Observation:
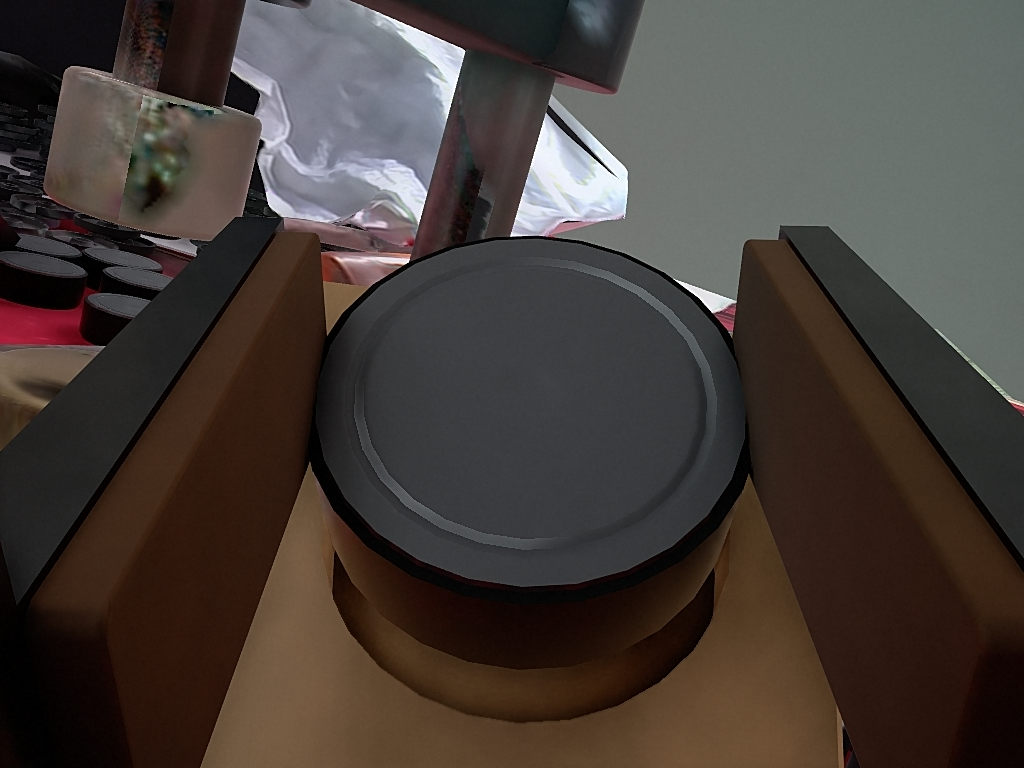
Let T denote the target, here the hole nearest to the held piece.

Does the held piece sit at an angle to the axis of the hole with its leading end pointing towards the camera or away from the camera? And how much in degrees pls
1 deg away

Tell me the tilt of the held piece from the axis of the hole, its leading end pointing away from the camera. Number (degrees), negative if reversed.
1

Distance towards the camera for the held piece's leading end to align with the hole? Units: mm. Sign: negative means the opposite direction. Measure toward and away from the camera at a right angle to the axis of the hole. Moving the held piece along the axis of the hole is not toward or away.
-1.6

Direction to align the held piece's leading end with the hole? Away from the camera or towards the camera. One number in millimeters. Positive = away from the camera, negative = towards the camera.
1.6

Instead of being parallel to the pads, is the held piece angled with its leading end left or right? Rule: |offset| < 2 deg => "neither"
neither

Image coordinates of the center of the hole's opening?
[526, 521]

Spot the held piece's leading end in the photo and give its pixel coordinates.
[526, 486]

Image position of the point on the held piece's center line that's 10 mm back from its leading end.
[529, 420]

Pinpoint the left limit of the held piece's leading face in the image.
[331, 476]

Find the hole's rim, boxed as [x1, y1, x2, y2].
[322, 364, 730, 723]

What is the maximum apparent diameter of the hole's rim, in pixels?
409

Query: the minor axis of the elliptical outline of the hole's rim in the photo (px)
357

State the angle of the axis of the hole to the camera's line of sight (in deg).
31

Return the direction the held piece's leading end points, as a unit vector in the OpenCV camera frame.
[-0.01, 0.60, 0.80]

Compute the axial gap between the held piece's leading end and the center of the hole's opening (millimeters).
8.7

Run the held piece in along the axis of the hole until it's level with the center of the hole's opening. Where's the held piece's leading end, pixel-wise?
[524, 536]
